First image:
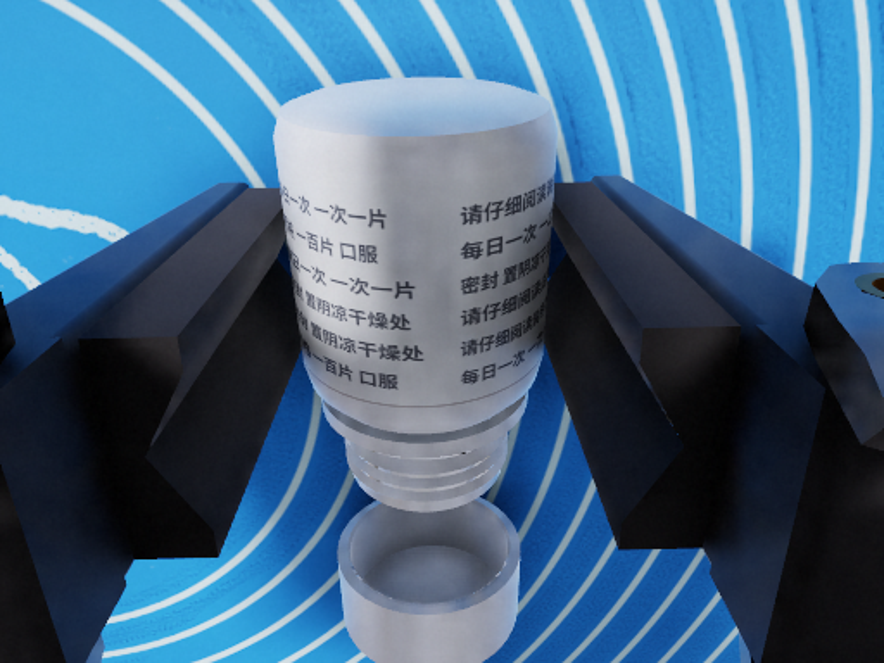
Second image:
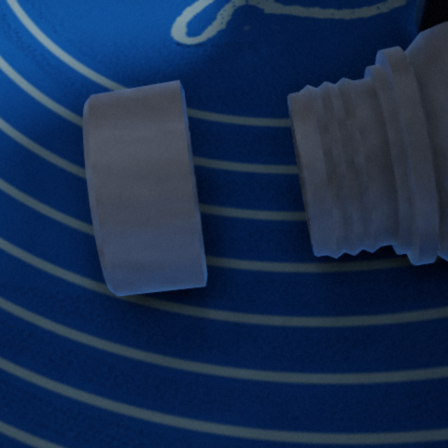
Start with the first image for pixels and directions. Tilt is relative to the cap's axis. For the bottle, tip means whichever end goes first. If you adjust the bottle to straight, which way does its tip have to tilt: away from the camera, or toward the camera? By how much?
Toward the camera, 5.1 degrees

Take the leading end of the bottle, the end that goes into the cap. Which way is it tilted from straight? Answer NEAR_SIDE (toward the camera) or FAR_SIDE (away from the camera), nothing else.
FAR_SIDE

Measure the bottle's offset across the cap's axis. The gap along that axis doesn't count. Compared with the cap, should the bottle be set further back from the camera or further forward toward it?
Further forward

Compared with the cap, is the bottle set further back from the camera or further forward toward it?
Further back
